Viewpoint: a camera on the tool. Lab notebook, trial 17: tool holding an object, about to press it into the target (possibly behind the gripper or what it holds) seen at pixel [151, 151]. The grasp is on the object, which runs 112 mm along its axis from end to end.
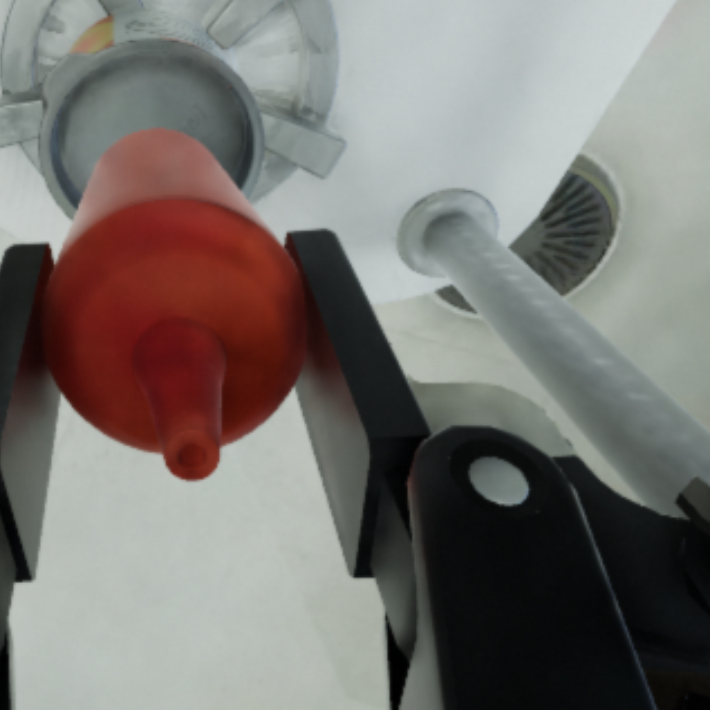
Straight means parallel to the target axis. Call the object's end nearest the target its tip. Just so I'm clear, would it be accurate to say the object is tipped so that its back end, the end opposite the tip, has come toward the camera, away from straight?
Yes
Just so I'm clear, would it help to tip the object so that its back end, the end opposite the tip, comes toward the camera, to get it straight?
No
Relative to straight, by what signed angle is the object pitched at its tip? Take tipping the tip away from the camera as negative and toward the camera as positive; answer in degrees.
-13°
